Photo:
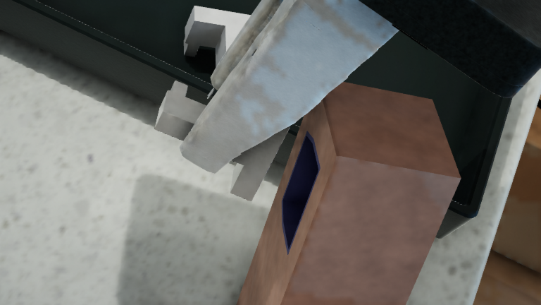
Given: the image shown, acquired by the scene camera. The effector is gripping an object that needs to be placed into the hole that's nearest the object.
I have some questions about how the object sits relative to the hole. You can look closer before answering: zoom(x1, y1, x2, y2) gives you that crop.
zoom(100, 20, 380, 300)
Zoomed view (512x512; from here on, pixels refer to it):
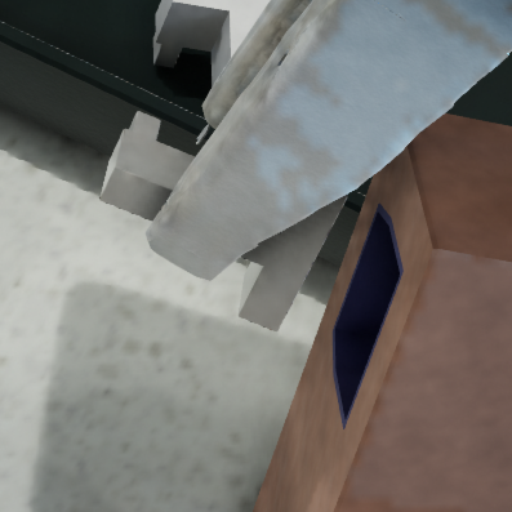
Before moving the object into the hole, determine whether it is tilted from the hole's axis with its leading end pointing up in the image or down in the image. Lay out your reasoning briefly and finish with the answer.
Leading end at (315, 234)
30 mm back along its center line: (114, 153)
If it were straight, that would be at (104, 195)
The difference has a component of 44.4 px up in the image
At about 7.36 px/mm, that's 44.4 / 7.36 = 6.0 mm
Its back end leans asin(6.0 / 30) = 12° that way, so its leading end points down in the image
Answer: down
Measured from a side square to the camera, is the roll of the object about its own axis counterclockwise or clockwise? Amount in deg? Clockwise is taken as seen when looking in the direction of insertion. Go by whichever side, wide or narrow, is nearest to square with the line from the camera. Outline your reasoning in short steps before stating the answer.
Across its leading end, its midline runs from (281, 300) to (350, 166)
Square to the camera, that would run from (282, 315) to (348, 154)
So it's rolled about 30° clockwise
Answer: clockwise, 30°
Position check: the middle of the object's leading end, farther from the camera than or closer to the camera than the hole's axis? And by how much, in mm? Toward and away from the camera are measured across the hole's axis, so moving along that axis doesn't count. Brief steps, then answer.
Leading end at (315, 234), hole at (364, 309)
Gap along the axis ≈ 7.1 mm
Pushed straight in, it lands at (364, 243)
Its miss has a component of 11.5 px farther from the camera
Scale that way ≈ 1.94 px/mm
Offset = 11.5 / 1.94 = 5.9 mm
Answer: farther, 5.9 mm
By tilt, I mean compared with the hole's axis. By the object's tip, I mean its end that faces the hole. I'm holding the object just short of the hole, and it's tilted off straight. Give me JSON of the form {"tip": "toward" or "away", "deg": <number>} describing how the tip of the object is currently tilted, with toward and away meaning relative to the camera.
{"tip": "toward", "deg": 5}
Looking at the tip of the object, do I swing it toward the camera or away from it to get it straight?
Away
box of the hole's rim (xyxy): [334, 213, 398, 416]
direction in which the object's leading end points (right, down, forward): [0.91, 0.37, 0.16]
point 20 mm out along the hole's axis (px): (223, 284)
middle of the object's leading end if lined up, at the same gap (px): (314, 300)
